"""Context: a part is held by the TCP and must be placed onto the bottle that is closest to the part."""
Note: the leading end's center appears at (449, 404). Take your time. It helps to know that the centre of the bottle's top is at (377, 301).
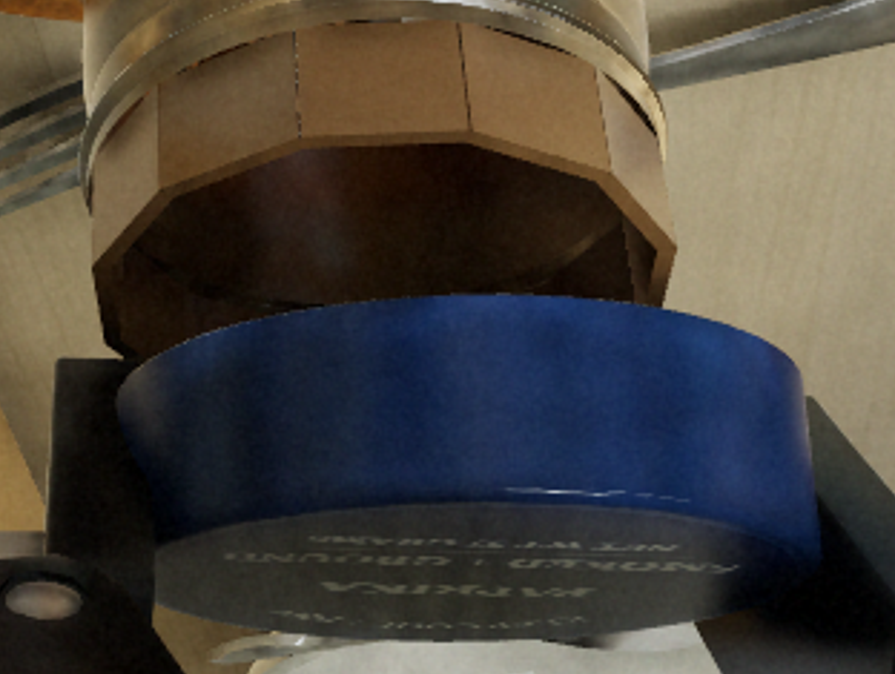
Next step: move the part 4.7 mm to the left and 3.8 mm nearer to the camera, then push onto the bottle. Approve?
Not yet. Swing the part's back end 10.9° nearer to the camera, pivoting on its leading end. Then make that move, and push it straight on.
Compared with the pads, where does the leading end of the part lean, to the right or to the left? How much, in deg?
1.3° left
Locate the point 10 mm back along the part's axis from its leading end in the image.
(457, 535)
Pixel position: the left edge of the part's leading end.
(119, 414)
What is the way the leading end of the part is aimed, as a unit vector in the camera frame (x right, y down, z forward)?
[0.03, -0.91, 0.42]
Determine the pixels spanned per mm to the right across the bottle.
13.1
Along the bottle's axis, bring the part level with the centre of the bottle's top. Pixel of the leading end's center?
(441, 321)
